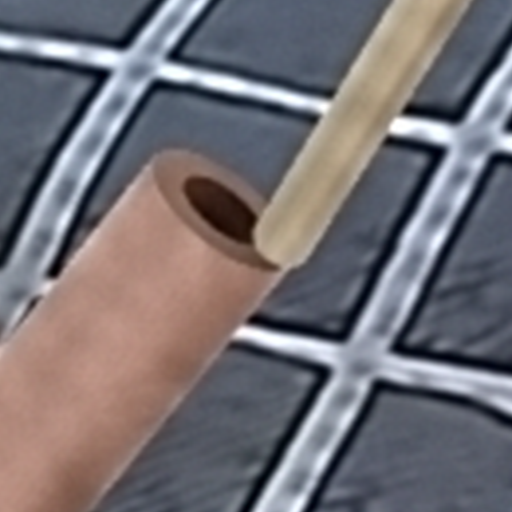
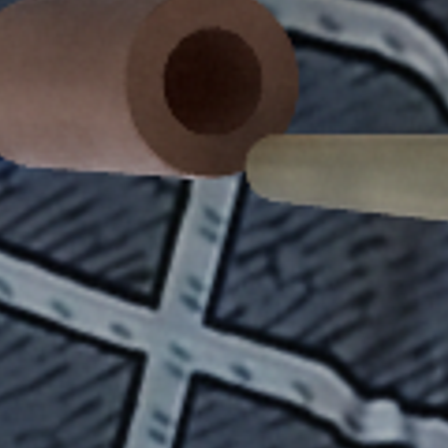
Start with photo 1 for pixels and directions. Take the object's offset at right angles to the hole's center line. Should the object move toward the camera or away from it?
away
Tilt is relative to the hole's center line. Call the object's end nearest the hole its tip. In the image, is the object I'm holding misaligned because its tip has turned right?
Yes
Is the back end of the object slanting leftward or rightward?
It slants leftward.
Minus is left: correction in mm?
-6.5 mm
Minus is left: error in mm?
6.5 mm
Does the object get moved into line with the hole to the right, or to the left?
left
